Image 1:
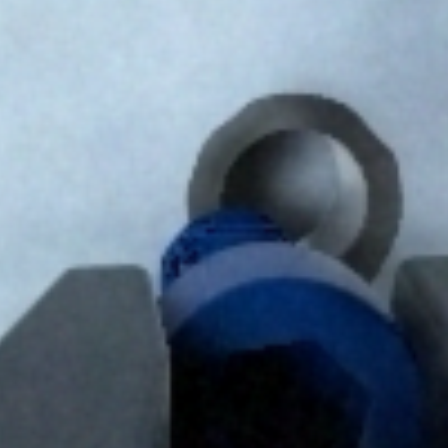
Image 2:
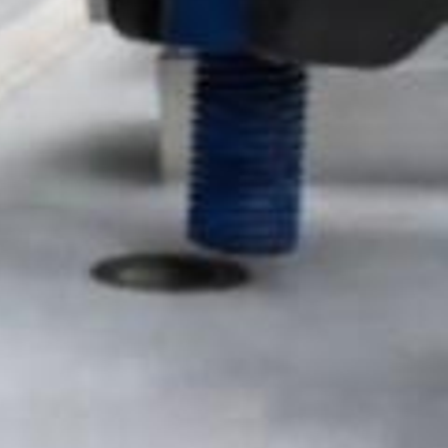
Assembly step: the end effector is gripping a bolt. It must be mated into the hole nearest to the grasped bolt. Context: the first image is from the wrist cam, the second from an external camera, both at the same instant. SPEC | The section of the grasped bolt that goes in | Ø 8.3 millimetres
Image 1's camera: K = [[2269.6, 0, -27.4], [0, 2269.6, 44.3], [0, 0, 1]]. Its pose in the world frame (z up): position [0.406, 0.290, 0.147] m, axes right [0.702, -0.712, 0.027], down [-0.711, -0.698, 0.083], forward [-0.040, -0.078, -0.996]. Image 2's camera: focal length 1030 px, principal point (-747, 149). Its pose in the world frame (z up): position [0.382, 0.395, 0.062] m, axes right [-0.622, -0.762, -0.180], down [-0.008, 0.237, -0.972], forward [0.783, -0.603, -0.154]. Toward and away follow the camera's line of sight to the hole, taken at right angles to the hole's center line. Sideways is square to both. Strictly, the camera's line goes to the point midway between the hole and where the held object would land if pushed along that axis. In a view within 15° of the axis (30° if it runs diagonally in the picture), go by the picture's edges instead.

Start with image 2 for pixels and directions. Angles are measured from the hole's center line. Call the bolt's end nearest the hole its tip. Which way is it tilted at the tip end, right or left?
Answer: left
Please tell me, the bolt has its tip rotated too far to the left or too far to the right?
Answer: Too far to the left.
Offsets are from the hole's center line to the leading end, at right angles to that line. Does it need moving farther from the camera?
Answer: Yes.
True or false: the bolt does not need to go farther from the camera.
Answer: False
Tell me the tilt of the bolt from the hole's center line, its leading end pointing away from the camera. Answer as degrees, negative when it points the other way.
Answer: 1.0
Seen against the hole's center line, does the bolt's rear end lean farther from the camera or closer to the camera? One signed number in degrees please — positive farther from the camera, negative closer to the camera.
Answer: -1.0
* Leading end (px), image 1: (230, 277)
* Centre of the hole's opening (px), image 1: (295, 202)
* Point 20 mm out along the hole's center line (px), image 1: (362, 263)
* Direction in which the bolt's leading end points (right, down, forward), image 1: [0.02, -0.12, 0.99]
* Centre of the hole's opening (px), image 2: (168, 272)
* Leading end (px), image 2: (240, 242)
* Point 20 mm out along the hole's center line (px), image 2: (159, 85)
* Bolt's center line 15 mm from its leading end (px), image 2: (247, 96)
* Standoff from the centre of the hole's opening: 4 mm
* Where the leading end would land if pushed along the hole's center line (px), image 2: (241, 279)
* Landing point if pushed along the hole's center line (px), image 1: (221, 265)
